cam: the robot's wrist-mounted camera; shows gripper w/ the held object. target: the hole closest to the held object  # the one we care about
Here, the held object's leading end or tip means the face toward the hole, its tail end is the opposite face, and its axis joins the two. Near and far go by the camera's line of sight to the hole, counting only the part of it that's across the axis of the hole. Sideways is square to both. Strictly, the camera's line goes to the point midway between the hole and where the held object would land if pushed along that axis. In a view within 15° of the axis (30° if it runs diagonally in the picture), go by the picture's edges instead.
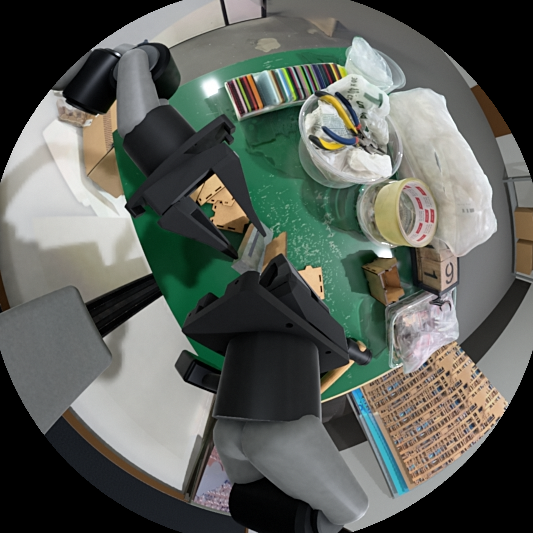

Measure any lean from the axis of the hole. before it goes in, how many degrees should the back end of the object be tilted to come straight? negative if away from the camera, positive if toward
+5°

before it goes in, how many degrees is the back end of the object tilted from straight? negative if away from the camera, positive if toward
-5°

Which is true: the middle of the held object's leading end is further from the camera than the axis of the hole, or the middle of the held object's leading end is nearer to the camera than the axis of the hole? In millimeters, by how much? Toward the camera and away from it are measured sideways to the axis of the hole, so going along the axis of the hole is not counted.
17.2 mm nearer

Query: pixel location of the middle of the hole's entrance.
(255, 240)

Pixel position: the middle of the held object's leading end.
(264, 259)

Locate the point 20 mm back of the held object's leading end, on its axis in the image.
(278, 250)

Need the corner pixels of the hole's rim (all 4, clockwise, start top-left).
(258, 226), (261, 228), (251, 257), (247, 255)

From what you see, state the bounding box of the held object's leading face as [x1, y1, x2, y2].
[261, 245, 267, 276]

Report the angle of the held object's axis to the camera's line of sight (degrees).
62

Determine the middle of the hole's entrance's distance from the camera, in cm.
23.2 cm

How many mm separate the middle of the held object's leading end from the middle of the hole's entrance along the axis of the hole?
6.5 mm

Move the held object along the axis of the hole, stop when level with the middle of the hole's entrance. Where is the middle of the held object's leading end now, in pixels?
(260, 262)
